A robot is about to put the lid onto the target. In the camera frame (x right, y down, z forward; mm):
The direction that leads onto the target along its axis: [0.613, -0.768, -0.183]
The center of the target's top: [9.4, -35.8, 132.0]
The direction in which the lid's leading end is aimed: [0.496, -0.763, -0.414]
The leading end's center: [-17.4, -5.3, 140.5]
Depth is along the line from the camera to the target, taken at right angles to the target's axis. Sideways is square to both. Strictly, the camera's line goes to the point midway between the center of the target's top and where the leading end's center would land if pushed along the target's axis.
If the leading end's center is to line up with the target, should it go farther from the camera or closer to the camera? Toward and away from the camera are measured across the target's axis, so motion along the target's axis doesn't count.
closer
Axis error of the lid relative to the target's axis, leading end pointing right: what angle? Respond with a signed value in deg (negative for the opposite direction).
-7
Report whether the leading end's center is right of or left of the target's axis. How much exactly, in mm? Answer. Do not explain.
left, 2 mm
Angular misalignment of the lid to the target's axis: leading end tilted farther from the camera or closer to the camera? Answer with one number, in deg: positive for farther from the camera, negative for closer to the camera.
-13
